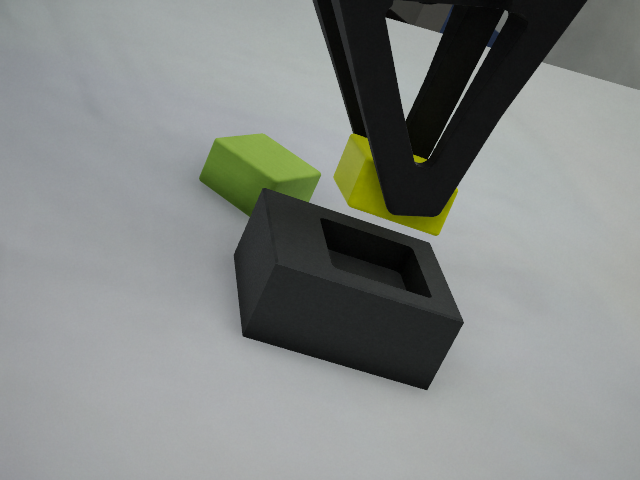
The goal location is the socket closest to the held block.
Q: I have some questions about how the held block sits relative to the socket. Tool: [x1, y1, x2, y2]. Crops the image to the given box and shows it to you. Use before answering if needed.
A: [230, 110, 460, 340]
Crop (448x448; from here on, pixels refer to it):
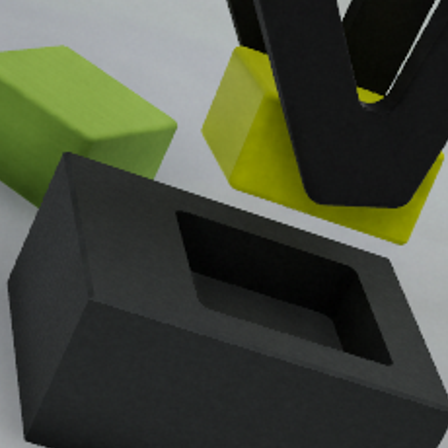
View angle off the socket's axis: 67 deg
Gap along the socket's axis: 11 mm

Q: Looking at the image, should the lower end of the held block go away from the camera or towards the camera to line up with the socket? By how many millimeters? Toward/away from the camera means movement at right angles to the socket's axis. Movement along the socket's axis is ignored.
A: Towards, 10 mm

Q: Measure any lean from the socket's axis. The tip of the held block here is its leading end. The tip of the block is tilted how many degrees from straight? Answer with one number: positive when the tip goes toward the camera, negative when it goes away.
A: +7°

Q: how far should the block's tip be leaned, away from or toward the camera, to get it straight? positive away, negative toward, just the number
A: +7°
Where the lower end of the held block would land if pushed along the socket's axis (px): [270, 250]

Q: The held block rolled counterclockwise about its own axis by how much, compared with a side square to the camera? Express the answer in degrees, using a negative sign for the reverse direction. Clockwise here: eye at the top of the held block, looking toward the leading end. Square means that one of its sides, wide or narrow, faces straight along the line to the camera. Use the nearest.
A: 17
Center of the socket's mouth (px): [281, 285]
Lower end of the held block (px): [299, 189]
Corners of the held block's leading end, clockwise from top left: [197, 132], [364, 189], [408, 250], [227, 189]

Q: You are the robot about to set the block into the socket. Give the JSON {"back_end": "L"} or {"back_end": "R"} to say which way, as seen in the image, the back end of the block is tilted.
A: {"back_end": "L"}
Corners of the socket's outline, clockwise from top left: [173, 207], [355, 267], [395, 368], [199, 306]
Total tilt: 8 deg
